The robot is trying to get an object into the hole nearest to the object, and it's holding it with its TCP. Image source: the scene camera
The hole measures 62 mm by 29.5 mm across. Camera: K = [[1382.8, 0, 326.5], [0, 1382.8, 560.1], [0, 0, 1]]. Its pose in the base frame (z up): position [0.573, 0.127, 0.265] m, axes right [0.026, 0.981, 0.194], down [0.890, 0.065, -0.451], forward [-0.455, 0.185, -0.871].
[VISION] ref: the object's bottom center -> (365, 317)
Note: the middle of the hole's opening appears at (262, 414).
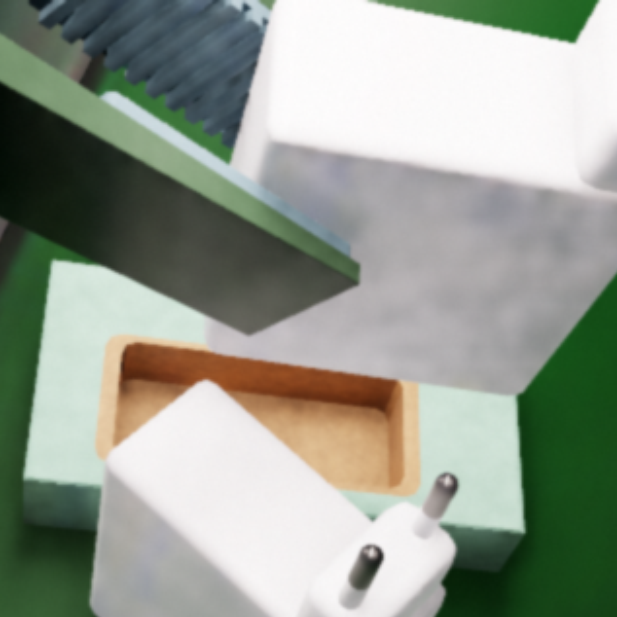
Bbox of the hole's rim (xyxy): [111, 340, 404, 489]
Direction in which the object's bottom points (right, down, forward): [-0.23, 0.34, 0.91]
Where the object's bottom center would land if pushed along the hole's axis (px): (314, 459)
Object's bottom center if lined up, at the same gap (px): (304, 267)
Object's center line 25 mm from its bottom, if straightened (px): (399, 226)
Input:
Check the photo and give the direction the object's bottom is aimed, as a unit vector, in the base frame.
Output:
[-0.12, -0.03, -0.99]
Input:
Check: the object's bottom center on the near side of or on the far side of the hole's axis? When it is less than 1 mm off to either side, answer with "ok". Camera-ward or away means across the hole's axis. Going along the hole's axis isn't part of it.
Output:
Near side
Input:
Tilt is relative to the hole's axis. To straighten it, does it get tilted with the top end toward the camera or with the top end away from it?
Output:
Top away
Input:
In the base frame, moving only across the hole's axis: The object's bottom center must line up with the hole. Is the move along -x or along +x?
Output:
-x
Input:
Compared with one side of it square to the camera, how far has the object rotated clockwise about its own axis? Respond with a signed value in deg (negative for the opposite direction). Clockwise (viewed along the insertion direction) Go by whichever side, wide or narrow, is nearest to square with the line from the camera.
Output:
-22
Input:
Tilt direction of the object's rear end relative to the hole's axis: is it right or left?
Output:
Right
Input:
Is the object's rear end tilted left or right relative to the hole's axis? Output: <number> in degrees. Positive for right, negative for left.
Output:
4
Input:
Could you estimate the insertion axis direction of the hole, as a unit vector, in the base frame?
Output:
[0.00, 0.00, -1.00]
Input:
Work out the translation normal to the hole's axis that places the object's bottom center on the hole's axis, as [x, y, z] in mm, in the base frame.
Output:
[-10.1, -11.1, 0.0]
